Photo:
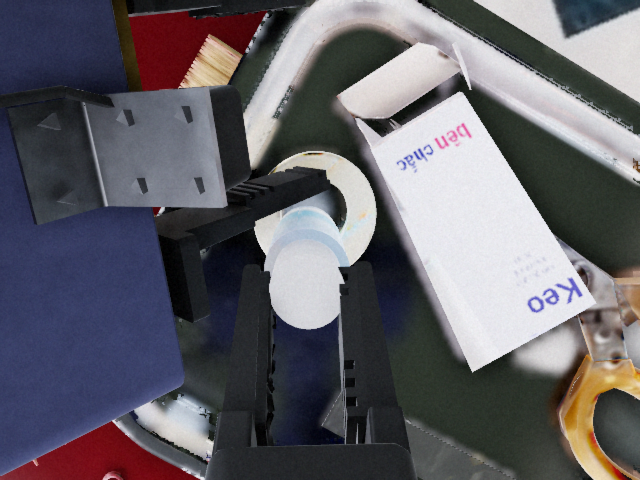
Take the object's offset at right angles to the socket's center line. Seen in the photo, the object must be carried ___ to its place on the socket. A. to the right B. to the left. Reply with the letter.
A
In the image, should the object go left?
No
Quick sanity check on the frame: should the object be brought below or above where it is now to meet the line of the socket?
Above
